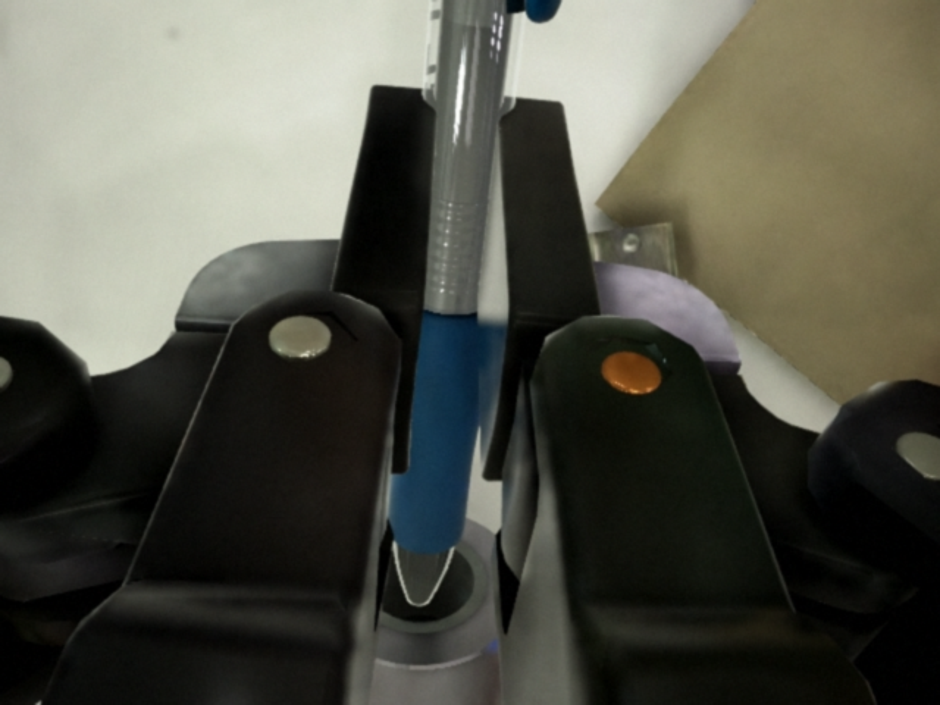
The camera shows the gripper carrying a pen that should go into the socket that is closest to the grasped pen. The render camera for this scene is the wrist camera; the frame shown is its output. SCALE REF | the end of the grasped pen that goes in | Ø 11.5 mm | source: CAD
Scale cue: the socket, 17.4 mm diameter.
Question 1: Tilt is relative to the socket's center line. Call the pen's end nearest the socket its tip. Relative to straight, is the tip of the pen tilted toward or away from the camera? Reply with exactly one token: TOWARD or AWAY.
AWAY
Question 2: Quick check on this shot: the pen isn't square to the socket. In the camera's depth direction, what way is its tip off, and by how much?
Away from the camera, 1.8°
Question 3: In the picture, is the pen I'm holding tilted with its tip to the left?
Yes
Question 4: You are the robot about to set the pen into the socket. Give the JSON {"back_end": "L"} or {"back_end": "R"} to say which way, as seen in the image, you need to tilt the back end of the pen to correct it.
{"back_end": "L"}
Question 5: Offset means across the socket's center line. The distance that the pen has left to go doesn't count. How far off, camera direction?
4.0 mm too close to the camera.
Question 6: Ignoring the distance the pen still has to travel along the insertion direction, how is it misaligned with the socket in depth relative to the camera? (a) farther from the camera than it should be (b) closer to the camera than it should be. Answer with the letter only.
b
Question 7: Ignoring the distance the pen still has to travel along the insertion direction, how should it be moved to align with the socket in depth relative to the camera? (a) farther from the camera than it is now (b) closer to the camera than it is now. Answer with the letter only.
a
